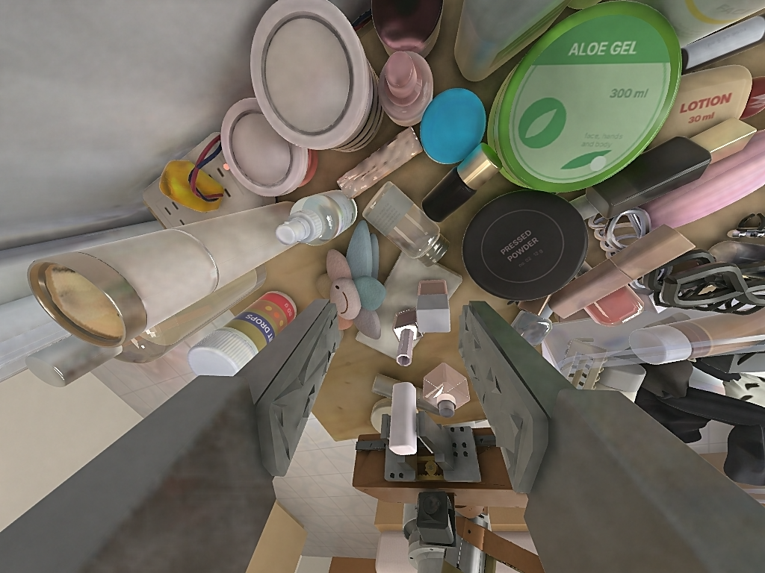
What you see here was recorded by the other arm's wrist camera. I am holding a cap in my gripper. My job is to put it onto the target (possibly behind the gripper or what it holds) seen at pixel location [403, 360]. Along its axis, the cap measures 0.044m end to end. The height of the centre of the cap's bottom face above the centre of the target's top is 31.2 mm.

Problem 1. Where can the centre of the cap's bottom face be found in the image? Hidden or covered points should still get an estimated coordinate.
[404, 387]
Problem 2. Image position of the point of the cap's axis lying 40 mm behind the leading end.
[402, 444]
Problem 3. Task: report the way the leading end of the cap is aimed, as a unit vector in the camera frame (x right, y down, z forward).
[0.10, -0.63, 0.77]
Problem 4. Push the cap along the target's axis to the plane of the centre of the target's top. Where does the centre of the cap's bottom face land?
[407, 359]
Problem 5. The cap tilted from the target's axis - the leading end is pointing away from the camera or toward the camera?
Toward
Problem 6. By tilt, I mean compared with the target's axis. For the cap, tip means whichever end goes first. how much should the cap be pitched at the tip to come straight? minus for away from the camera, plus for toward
-13°
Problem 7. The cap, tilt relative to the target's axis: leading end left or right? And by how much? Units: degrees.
Left, 5°
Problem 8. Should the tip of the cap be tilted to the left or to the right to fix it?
The tip should be tilted to the right.
